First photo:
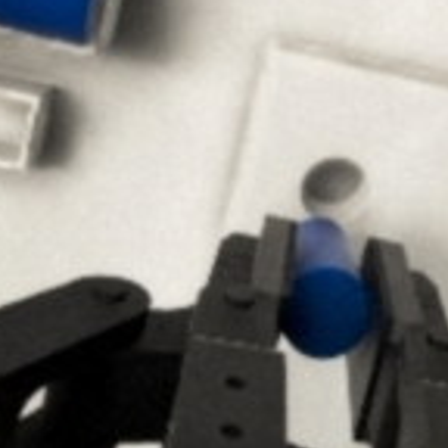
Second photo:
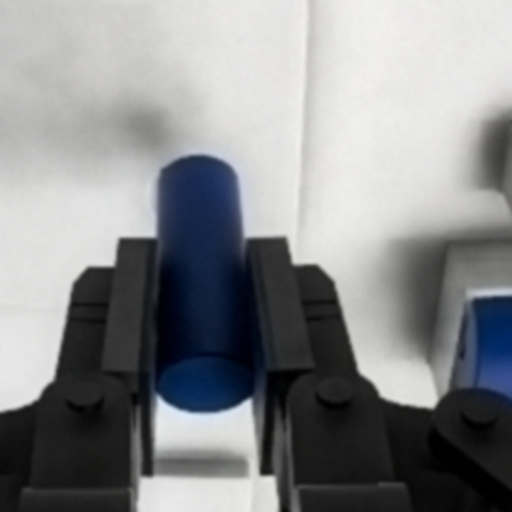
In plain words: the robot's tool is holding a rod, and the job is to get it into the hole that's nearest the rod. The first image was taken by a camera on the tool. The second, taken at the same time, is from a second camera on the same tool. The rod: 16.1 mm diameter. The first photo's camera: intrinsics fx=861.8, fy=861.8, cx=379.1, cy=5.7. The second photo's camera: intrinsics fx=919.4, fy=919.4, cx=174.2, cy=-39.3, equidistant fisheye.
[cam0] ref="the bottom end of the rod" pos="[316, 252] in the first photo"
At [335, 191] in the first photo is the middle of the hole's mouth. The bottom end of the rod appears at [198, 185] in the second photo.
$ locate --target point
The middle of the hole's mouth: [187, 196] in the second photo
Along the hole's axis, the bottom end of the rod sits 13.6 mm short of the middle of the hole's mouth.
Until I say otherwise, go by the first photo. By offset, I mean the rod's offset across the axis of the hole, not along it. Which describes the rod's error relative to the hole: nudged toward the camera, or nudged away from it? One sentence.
It's nudged away from the camera.
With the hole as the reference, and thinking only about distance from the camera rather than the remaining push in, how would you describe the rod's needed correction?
Closer to the camera
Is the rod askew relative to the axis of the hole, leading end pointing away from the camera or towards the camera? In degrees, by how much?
away, 11 degrees
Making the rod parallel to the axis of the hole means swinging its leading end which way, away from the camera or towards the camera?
towards
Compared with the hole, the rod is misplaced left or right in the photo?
Left
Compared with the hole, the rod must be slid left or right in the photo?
Right
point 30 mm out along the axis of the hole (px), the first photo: [345, 239]
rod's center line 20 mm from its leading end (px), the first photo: [319, 273]
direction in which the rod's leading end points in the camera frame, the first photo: [-0.10, 0.06, 0.99]
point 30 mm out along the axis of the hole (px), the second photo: [179, 277]
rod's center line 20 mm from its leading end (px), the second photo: [201, 256]
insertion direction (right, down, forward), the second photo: [0.06, -0.27, 0.96]
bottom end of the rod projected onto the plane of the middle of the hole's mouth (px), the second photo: [200, 153]
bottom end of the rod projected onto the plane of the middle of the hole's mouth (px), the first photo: [313, 229]
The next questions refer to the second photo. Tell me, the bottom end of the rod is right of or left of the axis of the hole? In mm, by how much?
right, 2.0 mm
